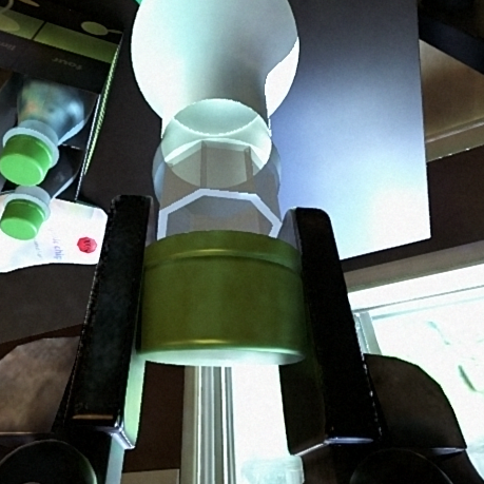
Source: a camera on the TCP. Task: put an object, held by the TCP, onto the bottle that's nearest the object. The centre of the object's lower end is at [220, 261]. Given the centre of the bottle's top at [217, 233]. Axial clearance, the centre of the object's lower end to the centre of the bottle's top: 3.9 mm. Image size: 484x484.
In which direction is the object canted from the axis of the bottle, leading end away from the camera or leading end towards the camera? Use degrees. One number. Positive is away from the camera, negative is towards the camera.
-16
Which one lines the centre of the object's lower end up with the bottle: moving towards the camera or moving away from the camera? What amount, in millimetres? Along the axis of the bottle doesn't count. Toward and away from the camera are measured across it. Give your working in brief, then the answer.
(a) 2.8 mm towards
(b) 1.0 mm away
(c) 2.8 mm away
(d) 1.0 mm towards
Leading end at [220, 261], bottle at [217, 233]
Gap along the axis ≈ 3.9 mm
Pushed straight on, it lands at [219, 243]
Its miss has a component of 10.0 px away from the camera
Scale that way ≈ 3.52 px/mm
Offset = 10.0 / 3.52 = 2.8 mm
Answer: a
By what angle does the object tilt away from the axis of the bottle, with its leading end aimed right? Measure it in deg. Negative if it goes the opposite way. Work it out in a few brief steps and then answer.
Leading end at [220, 261]
10 mm back along its center line: [219, 320]
If it were straight, that would be at [221, 314]
The difference has a component of 1.6 px left
At about 6.29 px/mm, that's 1.6 / 6.29 = 0.3 mm
Its back end leans asin(0.3 / 10) = 2° that way, so its leading end points right
Answer: 2
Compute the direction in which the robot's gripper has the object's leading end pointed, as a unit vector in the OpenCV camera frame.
[0.02, -0.90, 0.43]
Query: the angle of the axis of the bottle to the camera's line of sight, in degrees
50 degrees
